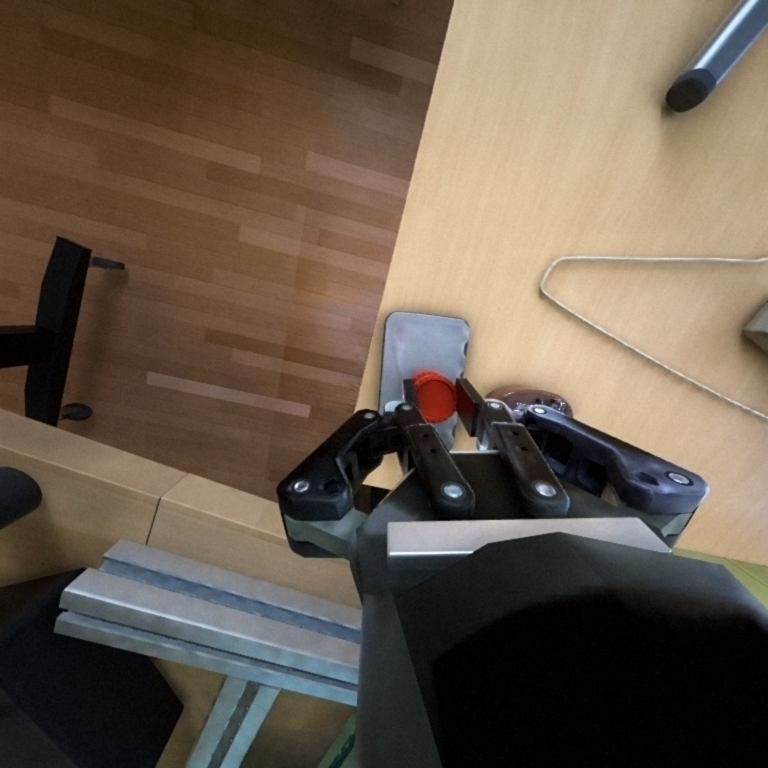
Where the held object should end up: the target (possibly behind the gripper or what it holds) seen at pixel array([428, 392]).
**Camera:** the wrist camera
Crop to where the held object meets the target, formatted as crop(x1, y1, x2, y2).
crop(370, 330, 470, 430)
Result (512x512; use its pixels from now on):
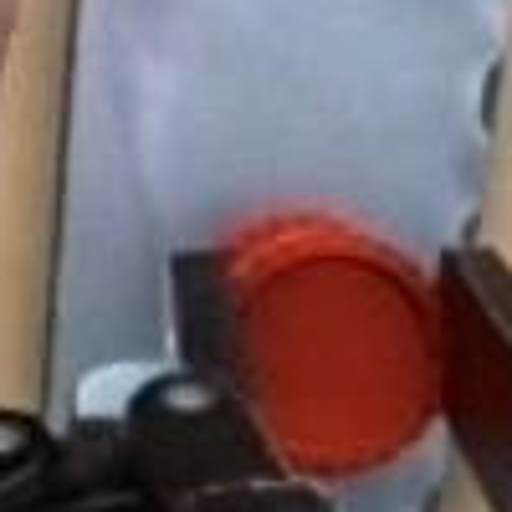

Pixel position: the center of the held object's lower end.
[322, 348]

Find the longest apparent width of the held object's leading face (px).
243 px

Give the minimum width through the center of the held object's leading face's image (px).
237 px

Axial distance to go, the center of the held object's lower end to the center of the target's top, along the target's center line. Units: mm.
18.2 mm

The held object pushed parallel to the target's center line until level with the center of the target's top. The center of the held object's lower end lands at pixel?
[294, 312]

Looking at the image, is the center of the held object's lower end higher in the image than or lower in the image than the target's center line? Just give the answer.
higher

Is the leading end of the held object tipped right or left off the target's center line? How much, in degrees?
right, 3.1°

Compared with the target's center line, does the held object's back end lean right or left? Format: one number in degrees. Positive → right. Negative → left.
-3.1

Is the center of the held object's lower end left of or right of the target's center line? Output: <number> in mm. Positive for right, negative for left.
-1.0

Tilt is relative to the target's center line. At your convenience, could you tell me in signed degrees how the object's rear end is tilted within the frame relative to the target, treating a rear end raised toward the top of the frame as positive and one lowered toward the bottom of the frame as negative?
+8.3°

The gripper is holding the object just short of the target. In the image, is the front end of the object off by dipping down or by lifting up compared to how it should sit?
down

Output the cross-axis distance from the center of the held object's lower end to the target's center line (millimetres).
1.7 mm
